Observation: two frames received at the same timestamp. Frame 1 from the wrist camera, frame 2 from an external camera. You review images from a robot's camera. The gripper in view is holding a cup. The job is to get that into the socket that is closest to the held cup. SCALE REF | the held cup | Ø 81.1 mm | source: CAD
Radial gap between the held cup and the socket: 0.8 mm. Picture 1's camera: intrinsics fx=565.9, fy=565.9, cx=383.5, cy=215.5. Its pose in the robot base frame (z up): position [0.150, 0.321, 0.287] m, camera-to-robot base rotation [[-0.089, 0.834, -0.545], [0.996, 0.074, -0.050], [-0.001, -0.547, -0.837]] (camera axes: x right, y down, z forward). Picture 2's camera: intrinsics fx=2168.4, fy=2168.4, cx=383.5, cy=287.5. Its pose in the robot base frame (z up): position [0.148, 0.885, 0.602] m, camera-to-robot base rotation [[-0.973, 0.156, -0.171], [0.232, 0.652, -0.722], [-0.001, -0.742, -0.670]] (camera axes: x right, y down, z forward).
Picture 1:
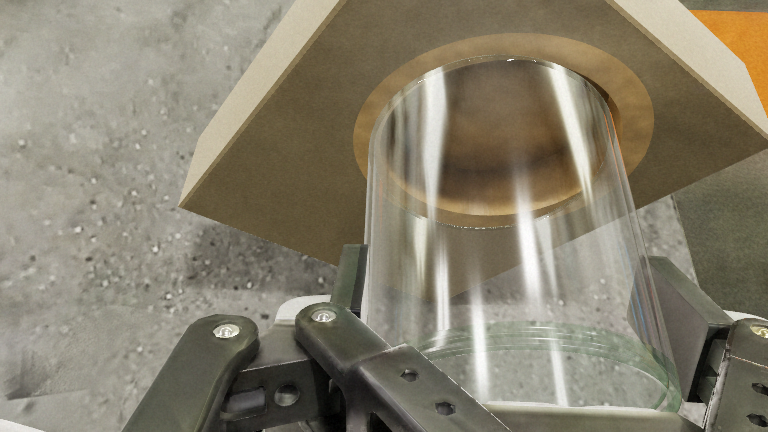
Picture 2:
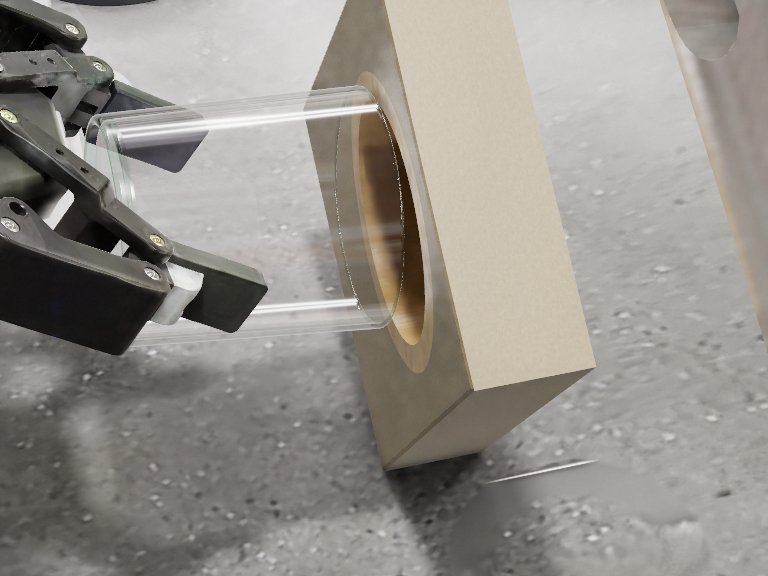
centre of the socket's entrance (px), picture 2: [390, 223]
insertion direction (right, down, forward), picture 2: [0.96, -0.18, 0.20]
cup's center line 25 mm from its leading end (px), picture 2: [298, 213]
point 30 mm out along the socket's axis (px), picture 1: [502, 222]
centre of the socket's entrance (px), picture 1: [497, 150]
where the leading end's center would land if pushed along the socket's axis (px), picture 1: [487, 141]
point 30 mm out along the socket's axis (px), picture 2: [303, 238]
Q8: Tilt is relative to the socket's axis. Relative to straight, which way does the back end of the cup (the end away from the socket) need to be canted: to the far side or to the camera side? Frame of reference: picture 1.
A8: Far side
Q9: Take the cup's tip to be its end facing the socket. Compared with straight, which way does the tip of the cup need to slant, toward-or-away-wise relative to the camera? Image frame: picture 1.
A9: Toward the camera
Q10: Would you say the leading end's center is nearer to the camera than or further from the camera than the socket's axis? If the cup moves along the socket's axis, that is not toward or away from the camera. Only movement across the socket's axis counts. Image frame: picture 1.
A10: nearer
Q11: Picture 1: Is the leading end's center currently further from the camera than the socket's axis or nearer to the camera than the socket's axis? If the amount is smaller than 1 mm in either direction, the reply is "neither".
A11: nearer
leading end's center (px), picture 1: [487, 154]
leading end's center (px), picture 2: [370, 207]
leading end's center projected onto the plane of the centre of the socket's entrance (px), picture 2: [386, 204]
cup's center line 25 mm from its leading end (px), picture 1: [493, 210]
